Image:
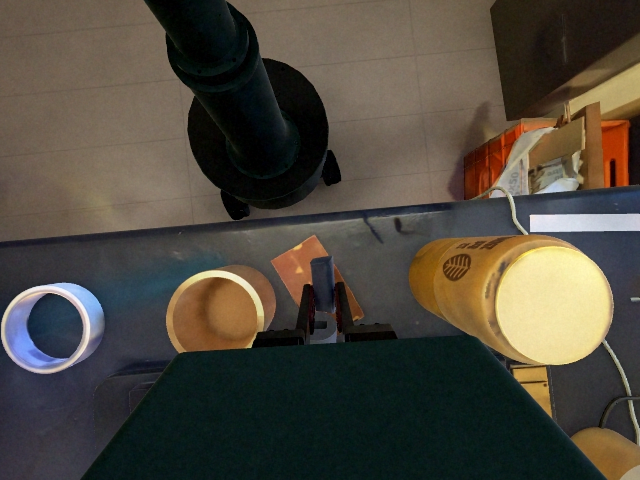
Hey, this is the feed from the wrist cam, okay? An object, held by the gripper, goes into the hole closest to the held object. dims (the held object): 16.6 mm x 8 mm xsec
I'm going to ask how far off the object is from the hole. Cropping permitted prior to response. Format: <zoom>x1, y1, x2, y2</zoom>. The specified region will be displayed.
<zoom>270, 240, 380, 350</zoom>
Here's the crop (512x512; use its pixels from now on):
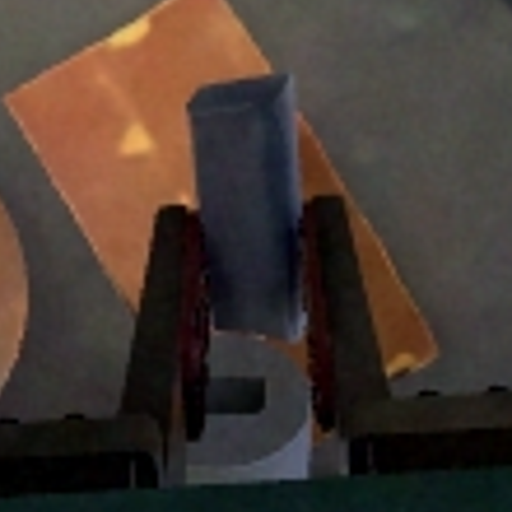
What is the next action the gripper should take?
Tilt the object's rear end 5° right, pivoting on its leading end. Twist it 19° counterclockwise, as seen from its rear end. Shift the object 7.0 mm left and 4.7 mm away from the camera. Then push it straight in.
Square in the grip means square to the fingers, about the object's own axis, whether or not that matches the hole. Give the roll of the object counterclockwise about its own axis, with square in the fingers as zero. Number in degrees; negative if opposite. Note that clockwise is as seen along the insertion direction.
-19
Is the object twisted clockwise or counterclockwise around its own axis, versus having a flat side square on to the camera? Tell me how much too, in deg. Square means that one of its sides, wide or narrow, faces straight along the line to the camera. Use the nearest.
clockwise, 21°
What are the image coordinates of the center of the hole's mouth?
(219, 395)
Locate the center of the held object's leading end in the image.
(257, 327)
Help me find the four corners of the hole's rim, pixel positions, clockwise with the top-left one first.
(174, 377), (265, 377), (267, 414), (171, 413)
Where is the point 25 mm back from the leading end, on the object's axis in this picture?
(248, 214)
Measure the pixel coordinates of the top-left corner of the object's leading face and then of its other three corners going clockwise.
(222, 304), (308, 319), (295, 350), (207, 334)
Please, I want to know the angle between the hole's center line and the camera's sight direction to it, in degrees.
45°
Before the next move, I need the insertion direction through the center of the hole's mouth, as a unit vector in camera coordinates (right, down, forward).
[0.00, 0.90, 0.44]
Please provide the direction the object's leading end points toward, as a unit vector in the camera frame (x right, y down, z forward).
[0.08, 0.89, 0.45]
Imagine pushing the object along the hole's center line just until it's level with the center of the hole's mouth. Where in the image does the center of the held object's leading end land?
(256, 414)
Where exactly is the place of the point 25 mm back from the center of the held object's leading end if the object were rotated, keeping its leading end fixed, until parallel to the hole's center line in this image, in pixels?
(259, 214)
